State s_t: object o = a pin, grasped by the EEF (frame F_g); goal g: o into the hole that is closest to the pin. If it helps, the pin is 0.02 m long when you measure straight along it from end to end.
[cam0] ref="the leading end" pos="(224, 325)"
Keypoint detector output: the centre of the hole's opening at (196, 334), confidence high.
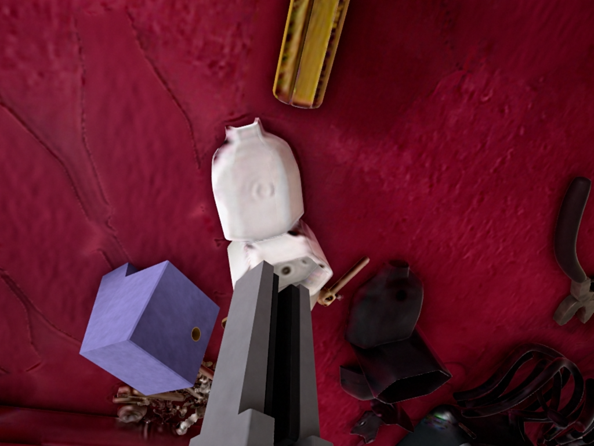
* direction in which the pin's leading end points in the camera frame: [-0.75, 0.49, 0.43]
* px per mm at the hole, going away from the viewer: 2.0
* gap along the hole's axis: 19.1 mm
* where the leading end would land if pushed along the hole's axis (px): (182, 336)
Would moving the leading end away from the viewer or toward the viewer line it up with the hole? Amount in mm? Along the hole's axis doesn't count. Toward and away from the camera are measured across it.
6.6 mm away
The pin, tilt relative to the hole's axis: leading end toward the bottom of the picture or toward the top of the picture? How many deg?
Unclear from this view: probably between 11° up and 18° down. A closer look or another angle would help.
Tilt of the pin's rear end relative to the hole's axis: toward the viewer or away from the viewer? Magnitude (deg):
Can't tell exactly from this view: probably between 18° toward and 11° away. I'd look again from closer, or from another side.
